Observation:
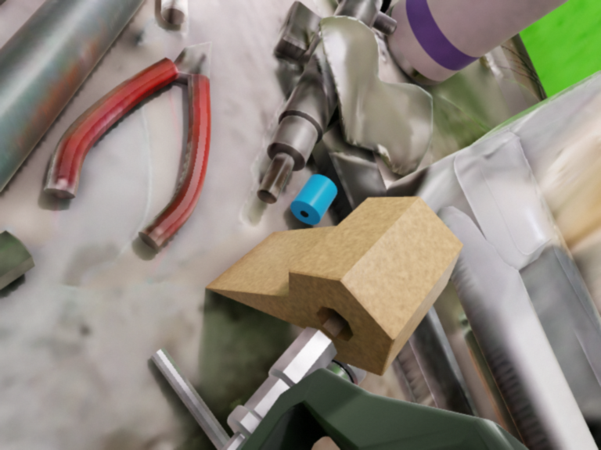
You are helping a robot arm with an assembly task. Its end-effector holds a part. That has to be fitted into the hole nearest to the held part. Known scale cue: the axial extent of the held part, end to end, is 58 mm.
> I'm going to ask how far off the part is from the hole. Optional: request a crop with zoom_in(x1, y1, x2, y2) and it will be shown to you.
zoom_in(190, 240, 400, 450)
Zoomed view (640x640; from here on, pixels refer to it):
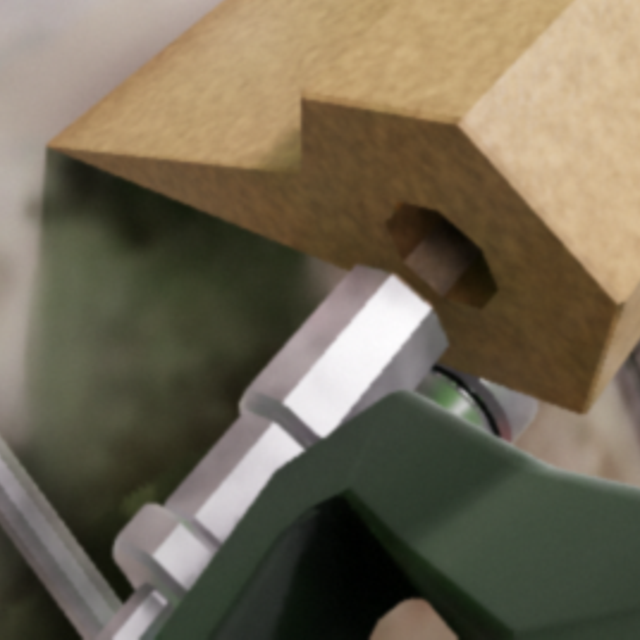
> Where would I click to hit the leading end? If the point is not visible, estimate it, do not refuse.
[399, 308]
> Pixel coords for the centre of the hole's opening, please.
[440, 255]
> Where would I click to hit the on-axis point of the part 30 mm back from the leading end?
[190, 561]
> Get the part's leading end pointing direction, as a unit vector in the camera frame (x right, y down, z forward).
[0.61, -0.55, 0.57]
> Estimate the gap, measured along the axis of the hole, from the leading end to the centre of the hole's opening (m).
0.0054 m
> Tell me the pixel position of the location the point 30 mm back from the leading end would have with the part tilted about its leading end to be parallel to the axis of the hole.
[183, 555]
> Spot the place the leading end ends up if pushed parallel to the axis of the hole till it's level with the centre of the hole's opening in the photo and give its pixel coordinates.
[432, 270]
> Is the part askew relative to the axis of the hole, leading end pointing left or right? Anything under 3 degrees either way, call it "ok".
ok
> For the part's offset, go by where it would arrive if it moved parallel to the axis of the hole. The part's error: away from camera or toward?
Away from the camera.
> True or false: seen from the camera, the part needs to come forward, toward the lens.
True
